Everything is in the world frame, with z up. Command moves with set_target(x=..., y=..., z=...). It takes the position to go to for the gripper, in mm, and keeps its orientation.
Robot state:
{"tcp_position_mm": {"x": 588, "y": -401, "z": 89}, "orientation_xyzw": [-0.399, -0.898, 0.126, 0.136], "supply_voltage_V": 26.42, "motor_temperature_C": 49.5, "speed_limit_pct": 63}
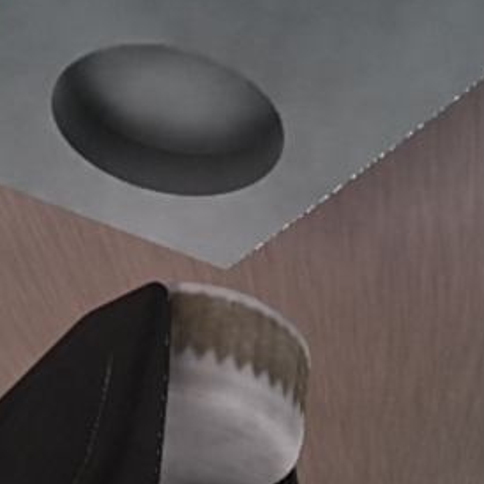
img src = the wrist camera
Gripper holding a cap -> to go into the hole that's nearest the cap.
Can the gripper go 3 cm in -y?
set_target(x=588, y=-431, z=89)
